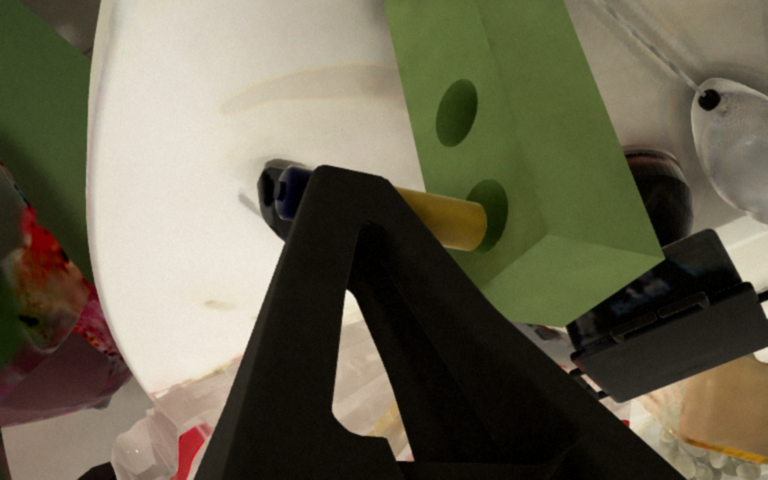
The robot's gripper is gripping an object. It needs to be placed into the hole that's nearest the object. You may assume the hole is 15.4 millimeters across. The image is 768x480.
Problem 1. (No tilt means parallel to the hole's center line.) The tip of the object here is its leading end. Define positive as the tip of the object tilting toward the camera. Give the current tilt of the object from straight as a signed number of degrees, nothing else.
4.4
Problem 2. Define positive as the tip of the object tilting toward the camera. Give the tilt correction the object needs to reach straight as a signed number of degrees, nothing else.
-4.4
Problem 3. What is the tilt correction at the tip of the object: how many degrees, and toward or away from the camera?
4.4° away from the camera
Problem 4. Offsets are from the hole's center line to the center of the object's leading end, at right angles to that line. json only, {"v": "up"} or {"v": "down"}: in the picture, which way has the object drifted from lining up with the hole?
{"v": "down"}
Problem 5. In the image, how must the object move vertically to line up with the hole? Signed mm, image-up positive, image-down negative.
+2.5 mm
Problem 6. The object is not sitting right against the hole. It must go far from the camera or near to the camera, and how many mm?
Far from the camera, by 1.9 mm.
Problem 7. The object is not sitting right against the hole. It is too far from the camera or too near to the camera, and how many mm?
Too near to the camera, by 1.9 mm.
